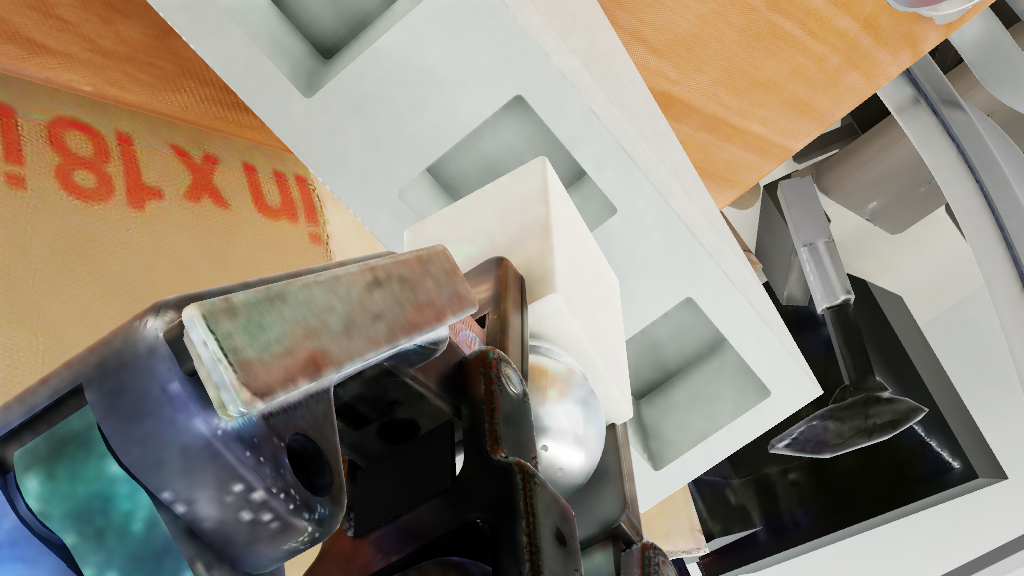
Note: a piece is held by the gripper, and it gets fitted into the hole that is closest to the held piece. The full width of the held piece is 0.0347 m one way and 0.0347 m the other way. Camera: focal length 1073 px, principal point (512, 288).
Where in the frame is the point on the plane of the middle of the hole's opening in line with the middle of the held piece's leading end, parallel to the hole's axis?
(508, 201)

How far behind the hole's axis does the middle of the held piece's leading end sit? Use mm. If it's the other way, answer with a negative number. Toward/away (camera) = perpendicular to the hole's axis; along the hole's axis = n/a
0

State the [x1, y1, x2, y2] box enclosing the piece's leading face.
[402, 152, 619, 351]

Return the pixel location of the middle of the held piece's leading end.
(512, 256)

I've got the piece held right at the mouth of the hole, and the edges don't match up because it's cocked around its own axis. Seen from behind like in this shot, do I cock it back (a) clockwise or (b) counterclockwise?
b

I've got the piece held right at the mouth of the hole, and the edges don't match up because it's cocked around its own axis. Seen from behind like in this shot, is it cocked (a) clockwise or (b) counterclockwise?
a

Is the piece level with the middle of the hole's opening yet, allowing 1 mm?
No

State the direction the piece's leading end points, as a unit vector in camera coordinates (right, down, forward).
[-0.03, -0.44, 0.90]

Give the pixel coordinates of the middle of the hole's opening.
(507, 202)

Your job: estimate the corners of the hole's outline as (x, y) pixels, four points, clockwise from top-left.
(394, 193), (519, 91), (619, 211), (497, 303)

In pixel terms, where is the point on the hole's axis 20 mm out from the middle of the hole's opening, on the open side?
(510, 234)

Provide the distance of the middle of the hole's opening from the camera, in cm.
26.4 cm

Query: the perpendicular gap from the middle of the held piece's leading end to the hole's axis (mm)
0

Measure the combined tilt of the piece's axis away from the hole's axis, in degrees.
0.7
